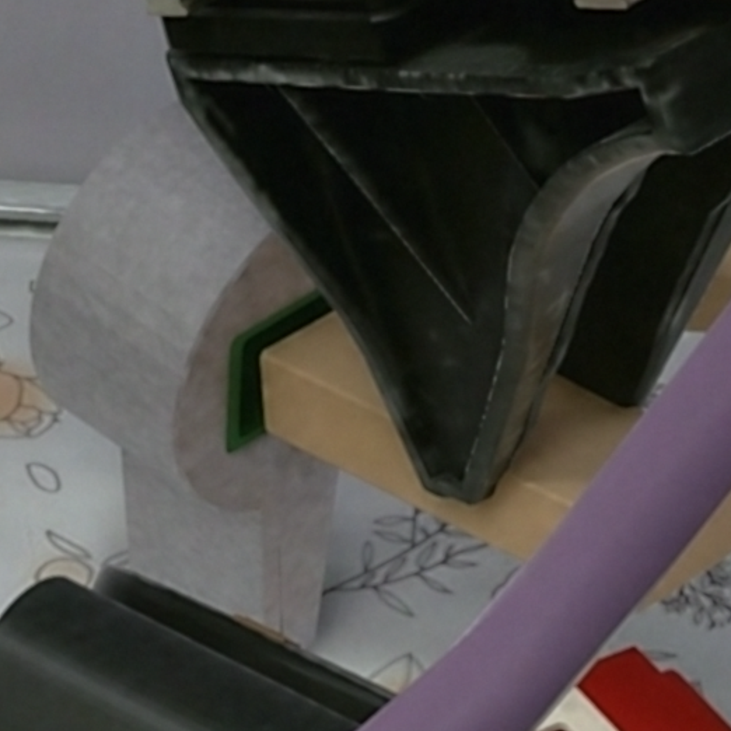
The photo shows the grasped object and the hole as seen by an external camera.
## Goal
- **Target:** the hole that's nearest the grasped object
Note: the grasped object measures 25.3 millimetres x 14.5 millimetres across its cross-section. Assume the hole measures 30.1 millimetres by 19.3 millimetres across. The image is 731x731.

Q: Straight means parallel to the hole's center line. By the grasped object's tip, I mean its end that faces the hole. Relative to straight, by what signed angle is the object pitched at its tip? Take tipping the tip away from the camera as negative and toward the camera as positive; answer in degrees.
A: -7.6°
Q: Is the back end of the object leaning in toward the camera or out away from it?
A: toward
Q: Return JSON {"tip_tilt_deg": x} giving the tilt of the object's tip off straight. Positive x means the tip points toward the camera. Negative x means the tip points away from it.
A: {"tip_tilt_deg": -7.6}
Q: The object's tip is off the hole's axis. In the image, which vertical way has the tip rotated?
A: Down
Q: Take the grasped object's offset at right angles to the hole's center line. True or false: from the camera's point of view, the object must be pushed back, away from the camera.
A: True
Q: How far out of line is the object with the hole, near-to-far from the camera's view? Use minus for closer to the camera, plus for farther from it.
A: -0.7 mm
